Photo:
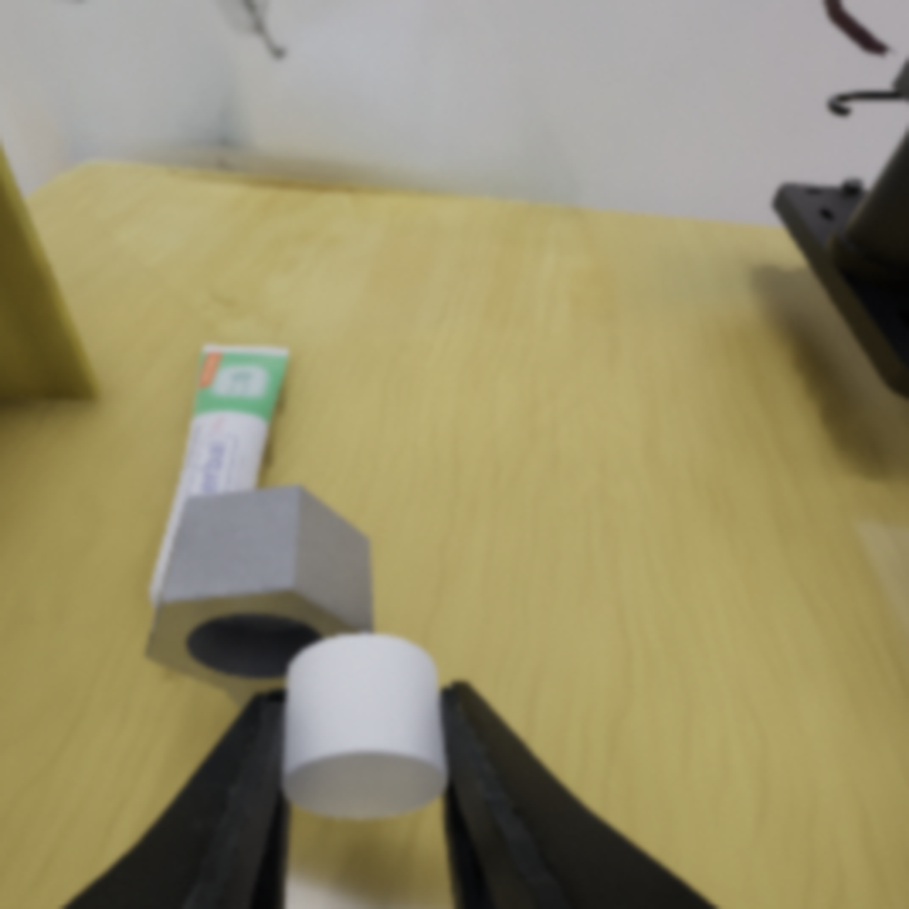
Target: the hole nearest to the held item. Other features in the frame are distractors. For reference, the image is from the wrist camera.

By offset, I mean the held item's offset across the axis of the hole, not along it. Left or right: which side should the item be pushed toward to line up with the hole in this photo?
left
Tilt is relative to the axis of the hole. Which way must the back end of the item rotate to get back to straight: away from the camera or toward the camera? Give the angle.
Away from the camera, 7°
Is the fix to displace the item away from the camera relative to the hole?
Yes
